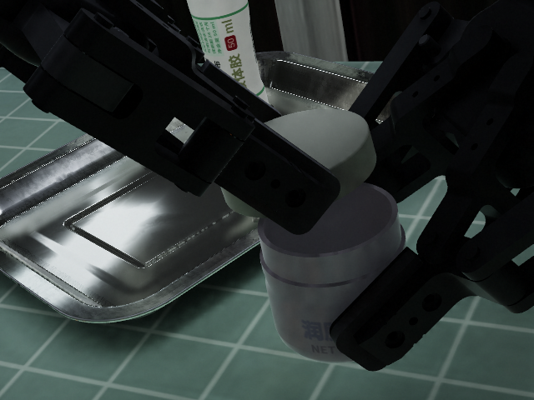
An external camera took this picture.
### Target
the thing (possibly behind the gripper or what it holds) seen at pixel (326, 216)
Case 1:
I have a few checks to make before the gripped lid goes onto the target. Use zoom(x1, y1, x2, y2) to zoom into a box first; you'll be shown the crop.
zoom(170, 50, 470, 350)
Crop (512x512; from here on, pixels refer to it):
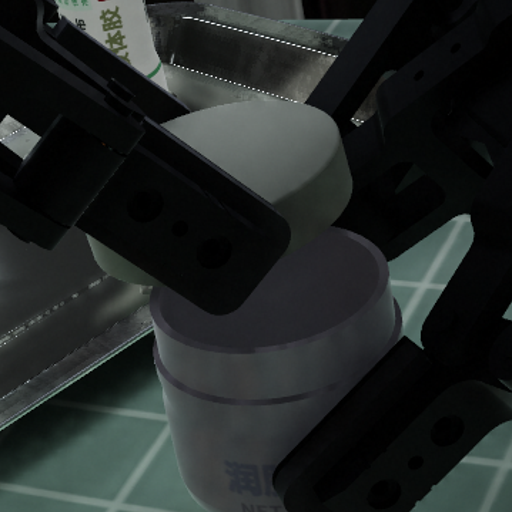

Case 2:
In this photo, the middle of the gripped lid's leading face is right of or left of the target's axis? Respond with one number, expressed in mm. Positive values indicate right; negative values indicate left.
-6

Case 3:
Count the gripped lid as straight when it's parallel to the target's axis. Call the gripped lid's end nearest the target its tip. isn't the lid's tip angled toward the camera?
yes

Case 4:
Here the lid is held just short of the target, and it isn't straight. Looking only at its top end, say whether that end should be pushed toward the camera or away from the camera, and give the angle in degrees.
Toward the camera, 3°

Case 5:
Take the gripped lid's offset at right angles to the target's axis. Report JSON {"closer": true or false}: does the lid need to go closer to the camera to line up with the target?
{"closer": true}

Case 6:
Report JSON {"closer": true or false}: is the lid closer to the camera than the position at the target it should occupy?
{"closer": false}

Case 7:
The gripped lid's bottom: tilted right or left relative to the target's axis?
right
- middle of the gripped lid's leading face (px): (221, 214)
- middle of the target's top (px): (267, 283)
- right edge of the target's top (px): (388, 260)
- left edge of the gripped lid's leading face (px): (93, 250)
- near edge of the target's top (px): (281, 350)
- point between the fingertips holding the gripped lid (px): (195, 200)
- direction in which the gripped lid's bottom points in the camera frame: [0.28, 0.84, 0.46]
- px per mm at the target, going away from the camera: 2.8
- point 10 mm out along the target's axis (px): (258, 238)
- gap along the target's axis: 4 mm
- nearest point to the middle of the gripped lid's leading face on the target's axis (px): (263, 264)
